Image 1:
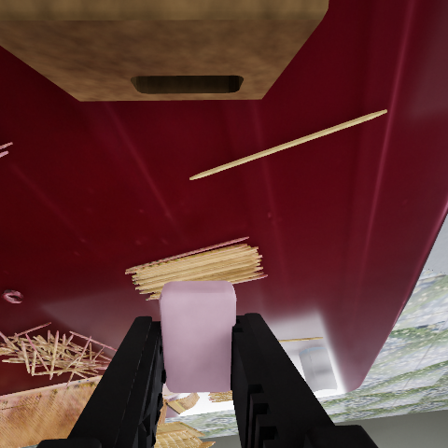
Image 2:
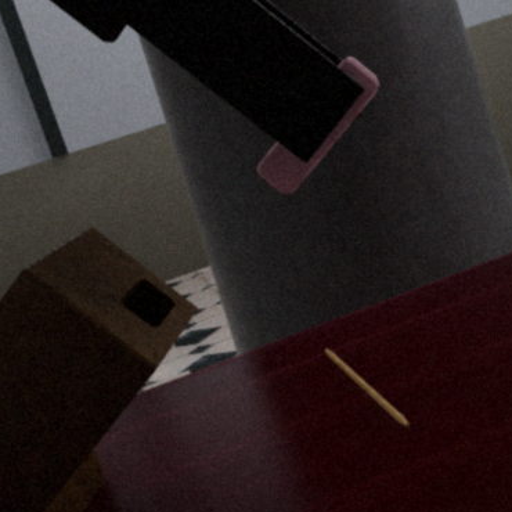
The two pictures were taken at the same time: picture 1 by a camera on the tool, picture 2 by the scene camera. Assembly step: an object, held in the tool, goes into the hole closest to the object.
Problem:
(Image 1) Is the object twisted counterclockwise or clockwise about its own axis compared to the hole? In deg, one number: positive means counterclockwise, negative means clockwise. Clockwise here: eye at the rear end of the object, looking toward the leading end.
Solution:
1
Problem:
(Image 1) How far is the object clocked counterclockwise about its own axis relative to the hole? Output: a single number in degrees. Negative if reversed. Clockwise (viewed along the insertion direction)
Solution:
1
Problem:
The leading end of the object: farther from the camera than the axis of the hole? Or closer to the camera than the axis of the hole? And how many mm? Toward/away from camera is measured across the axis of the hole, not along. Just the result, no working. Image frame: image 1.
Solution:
farther, 4 mm
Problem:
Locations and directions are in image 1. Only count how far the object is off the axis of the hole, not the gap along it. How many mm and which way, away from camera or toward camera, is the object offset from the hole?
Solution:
4 mm away from the camera.
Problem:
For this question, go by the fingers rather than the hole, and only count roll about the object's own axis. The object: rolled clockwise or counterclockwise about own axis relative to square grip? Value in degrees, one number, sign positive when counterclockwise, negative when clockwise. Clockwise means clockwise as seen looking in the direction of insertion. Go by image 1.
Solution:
2
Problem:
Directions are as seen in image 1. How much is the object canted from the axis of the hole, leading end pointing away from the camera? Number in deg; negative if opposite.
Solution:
-1
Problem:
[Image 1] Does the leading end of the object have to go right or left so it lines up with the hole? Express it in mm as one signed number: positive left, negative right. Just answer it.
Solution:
1
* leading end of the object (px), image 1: x=197, y=284
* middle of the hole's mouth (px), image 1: x=187, y=85
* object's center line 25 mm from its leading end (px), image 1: x=200, y=380
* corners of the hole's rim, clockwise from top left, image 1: x=127, y=76, x=245, y=75, x=237, y=93, x=139, y=94
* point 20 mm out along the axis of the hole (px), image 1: x=192, y=217
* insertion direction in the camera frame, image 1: [-0.02, -0.93, -0.36]
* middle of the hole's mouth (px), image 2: x=149, y=302
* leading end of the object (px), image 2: x=274, y=178
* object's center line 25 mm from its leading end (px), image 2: x=361, y=72
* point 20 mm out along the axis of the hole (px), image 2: x=209, y=223
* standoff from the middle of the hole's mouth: 34 mm
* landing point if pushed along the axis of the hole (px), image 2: x=167, y=315
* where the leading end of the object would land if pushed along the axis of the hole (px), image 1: x=191, y=93
